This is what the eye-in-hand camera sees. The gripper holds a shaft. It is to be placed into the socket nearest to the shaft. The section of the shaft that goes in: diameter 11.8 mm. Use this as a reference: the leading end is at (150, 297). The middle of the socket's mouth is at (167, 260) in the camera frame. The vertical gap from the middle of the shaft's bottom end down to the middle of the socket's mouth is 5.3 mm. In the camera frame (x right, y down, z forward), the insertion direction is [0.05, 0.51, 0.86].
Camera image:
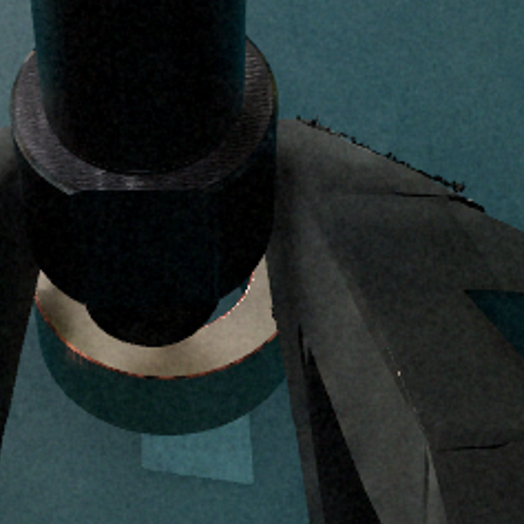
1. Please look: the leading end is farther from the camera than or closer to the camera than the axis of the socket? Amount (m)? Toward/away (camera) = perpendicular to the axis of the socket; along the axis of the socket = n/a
0.0074 m closer

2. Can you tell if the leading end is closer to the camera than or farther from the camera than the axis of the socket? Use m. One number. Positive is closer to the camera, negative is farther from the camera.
0.0074

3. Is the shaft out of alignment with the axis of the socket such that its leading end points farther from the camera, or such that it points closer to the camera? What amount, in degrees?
0°

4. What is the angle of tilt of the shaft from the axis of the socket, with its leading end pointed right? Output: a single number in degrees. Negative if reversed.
0

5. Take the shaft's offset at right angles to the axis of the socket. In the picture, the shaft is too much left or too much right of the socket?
Too much left

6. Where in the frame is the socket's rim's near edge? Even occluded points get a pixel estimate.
(170, 333)

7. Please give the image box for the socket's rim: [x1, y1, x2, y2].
[82, 191, 251, 332]

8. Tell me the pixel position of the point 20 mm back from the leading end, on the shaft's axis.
(143, 152)

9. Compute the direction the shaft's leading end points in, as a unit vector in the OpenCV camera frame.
[0.05, 0.51, 0.86]

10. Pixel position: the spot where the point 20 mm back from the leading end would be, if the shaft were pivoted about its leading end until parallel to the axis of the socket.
(143, 153)

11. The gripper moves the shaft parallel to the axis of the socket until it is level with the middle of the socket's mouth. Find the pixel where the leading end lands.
(151, 330)

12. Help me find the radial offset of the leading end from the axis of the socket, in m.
0.0076
